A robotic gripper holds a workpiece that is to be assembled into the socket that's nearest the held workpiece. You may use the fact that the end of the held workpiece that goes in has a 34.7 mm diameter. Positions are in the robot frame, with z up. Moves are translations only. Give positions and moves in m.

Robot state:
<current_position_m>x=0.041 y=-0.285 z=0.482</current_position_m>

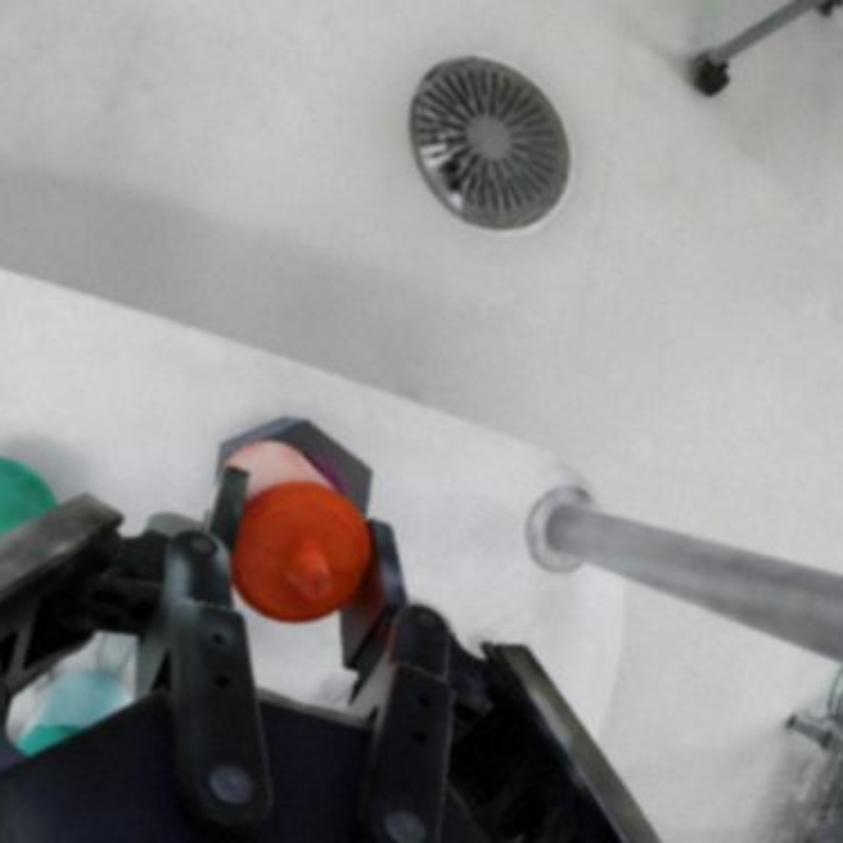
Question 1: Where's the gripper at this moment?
x=0.041 y=-0.285 z=0.482
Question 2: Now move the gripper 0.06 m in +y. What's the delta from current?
x=0.000 y=0.060 z=0.000
